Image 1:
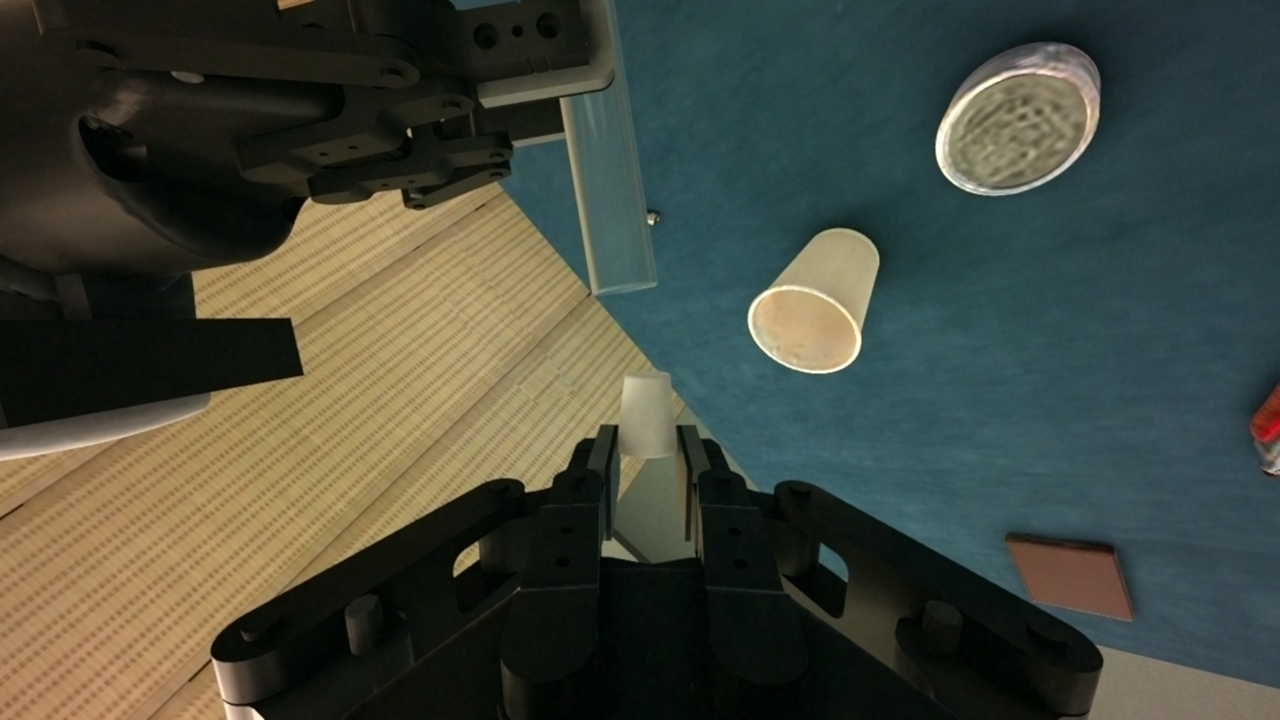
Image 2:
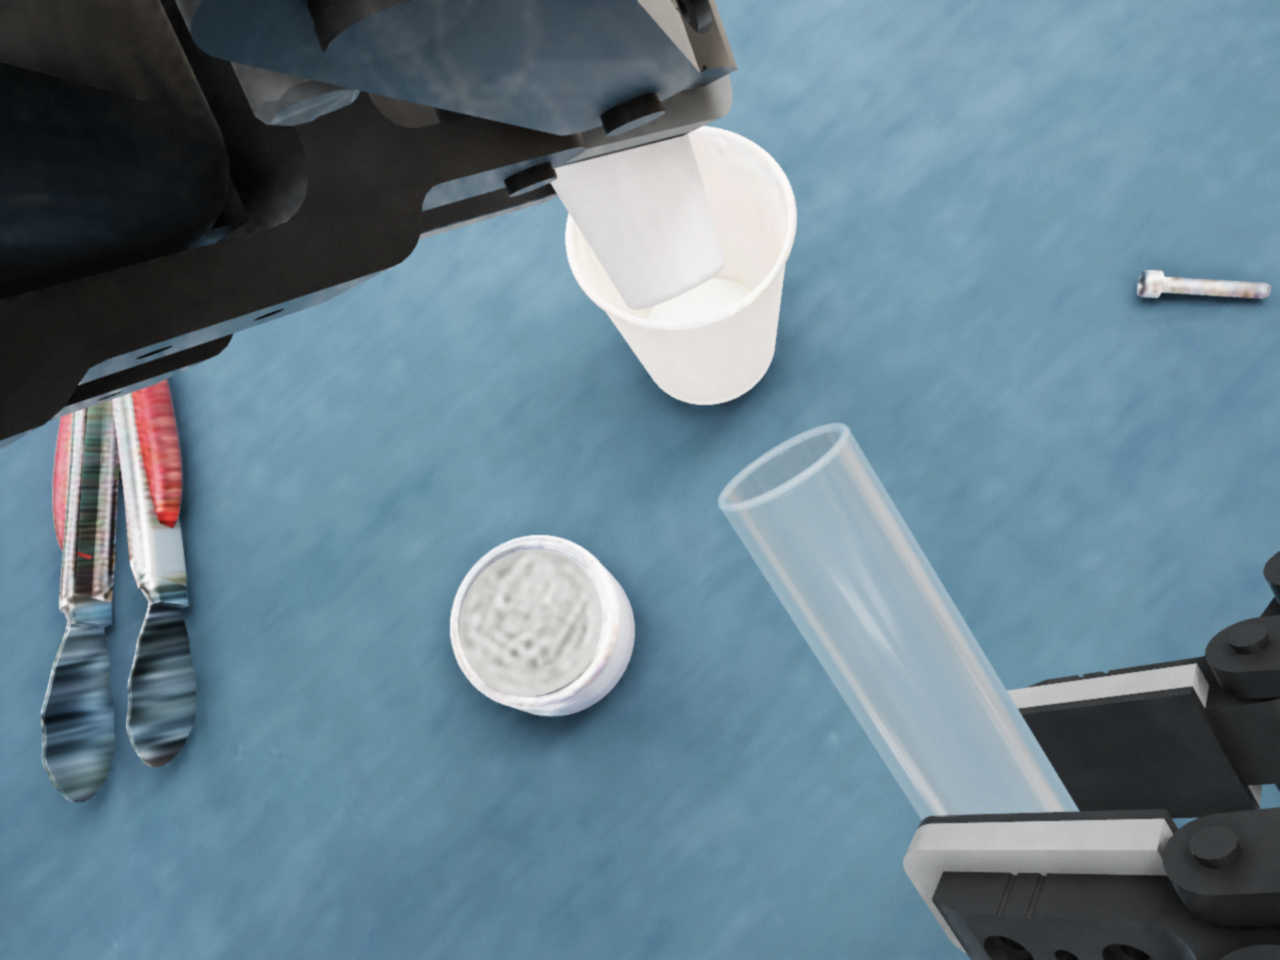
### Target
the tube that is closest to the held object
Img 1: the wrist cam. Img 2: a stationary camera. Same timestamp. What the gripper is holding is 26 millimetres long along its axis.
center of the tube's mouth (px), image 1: (625, 290)
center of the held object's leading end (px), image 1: (647, 373)
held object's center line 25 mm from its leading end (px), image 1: (646, 446)
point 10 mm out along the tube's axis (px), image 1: (630, 321)
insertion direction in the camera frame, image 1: [-0.16, -0.98, -0.10]
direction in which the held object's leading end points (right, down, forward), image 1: [0.01, -1.00, -0.10]
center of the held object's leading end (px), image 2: (678, 287)
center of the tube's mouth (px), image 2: (780, 463)
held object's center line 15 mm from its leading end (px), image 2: (632, 186)
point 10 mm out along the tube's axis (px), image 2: (743, 403)
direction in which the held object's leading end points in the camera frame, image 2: [0.42, 0.85, 0.30]
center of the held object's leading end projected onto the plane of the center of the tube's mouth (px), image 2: (780, 451)
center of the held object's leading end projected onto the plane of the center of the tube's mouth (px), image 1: (634, 289)

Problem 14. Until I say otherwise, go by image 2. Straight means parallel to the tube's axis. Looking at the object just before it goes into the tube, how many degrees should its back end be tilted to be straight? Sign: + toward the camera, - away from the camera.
-6°

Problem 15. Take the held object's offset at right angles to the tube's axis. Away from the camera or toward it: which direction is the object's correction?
Toward the camera.

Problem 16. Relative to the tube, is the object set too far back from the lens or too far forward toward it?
Too far back from the lens, 6 mm.

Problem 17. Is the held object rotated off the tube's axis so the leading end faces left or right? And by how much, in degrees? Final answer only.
left, 8 deg

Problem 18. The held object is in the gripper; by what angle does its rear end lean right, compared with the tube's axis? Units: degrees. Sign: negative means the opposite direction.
+8

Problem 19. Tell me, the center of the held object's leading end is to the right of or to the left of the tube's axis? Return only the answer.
right
